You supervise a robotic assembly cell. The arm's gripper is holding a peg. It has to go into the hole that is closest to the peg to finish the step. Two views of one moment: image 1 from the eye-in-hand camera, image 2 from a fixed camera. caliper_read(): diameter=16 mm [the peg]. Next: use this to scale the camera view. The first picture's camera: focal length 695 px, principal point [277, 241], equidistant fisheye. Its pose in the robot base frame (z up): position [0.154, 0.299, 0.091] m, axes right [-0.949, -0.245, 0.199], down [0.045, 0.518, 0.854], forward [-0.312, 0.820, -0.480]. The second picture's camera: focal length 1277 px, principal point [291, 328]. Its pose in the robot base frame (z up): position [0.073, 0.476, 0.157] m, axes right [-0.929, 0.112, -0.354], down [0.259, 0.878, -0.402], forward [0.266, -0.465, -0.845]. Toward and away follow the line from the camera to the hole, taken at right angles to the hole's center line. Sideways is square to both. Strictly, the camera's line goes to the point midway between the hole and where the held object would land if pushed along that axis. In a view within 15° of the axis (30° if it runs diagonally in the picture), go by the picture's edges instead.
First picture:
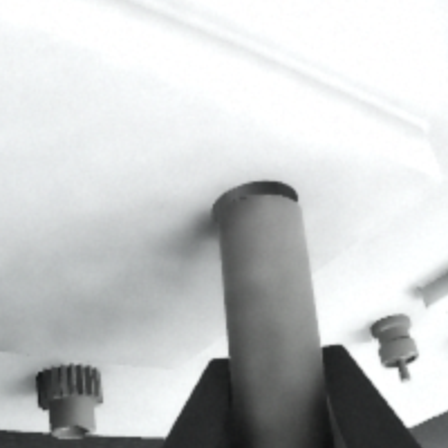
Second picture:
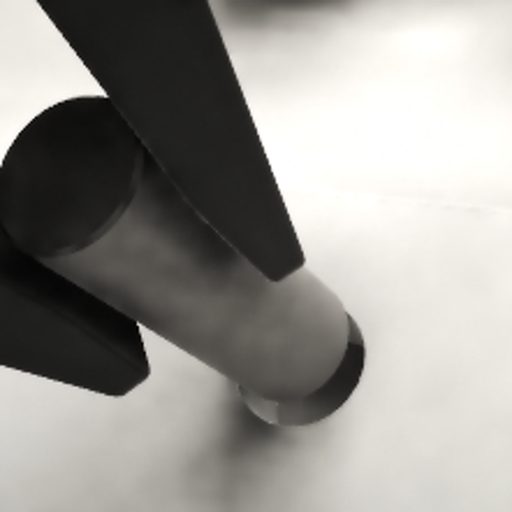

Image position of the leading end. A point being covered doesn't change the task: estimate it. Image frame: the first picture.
[259, 214]
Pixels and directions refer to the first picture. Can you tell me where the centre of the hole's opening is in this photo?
[254, 207]
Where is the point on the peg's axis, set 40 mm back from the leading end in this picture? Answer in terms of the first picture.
[283, 424]
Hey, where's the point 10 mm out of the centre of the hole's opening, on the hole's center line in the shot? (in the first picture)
[264, 251]
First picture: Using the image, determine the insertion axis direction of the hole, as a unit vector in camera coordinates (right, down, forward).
[-0.20, -0.85, 0.48]
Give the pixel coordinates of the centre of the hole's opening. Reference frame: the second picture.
[299, 361]
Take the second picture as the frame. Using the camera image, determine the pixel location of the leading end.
[290, 339]
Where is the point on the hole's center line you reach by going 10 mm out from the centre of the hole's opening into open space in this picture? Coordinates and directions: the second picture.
[270, 329]
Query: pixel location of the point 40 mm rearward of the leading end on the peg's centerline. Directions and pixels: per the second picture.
[118, 212]
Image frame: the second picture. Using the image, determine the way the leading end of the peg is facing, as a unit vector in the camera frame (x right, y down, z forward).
[0.41, 0.31, 0.86]
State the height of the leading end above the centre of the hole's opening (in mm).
2.9 mm
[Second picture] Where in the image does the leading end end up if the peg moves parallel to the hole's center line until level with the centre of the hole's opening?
[298, 348]
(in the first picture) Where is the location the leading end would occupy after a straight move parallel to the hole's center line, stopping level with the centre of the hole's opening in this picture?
[257, 201]
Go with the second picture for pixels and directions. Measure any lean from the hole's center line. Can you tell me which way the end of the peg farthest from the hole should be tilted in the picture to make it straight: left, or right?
Right
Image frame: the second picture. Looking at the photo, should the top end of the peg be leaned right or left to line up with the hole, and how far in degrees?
Right, 5.9°
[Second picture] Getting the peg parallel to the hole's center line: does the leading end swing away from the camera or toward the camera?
Toward
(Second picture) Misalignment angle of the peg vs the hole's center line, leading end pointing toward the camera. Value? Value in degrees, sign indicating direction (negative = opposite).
-1.5
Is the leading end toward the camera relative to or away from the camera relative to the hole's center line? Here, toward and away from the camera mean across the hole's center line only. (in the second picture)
Away
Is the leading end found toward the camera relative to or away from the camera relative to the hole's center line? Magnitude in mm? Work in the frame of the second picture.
Away, 1.5 mm
